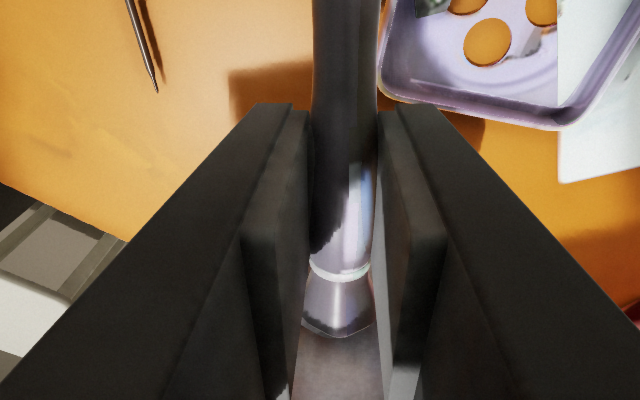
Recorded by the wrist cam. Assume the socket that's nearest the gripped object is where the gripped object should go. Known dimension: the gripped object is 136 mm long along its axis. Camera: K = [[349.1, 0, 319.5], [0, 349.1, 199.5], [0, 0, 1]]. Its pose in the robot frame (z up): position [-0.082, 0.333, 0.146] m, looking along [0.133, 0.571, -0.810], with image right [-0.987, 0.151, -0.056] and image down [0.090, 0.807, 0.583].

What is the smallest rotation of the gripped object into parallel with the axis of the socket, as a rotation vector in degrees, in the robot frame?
[-4, 1, 0]
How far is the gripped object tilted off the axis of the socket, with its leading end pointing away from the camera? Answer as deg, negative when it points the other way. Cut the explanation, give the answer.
-4
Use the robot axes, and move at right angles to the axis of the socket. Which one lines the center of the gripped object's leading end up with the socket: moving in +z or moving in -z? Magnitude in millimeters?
-z, 5.6 mm
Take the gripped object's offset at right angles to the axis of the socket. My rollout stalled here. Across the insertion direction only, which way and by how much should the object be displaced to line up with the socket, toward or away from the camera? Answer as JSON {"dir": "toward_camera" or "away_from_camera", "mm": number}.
{"dir": "away_from_camera", "mm": 5.6}
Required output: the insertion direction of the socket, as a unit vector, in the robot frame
[0.14, 0.99, 0.00]
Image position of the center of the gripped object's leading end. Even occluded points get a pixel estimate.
(338, 308)
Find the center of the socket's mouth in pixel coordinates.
(331, 303)
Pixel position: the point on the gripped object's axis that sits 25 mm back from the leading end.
(340, 220)
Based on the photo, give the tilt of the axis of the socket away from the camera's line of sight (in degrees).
38°
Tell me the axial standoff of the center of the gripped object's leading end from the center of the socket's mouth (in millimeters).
5.4 mm
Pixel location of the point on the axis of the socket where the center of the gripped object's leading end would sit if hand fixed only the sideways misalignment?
(331, 289)
